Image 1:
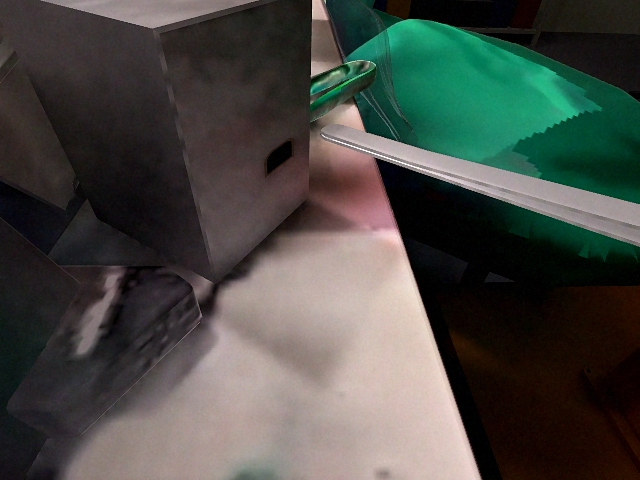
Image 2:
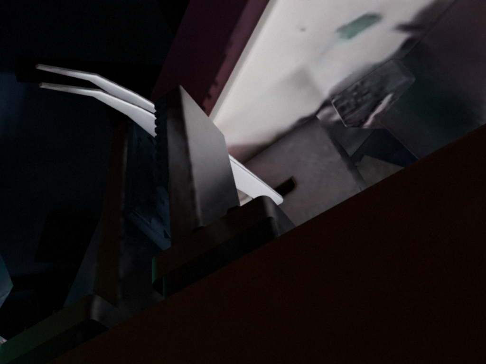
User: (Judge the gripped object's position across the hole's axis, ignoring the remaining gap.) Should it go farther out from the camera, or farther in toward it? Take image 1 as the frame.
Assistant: Farther out from the camera, 3.2 mm.

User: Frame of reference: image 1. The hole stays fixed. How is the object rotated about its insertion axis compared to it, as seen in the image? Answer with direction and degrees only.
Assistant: clockwise 6 degrees

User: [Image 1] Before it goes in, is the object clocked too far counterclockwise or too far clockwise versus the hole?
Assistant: clockwise

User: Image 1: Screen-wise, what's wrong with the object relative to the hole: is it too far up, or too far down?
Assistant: It's too far up on the screen.
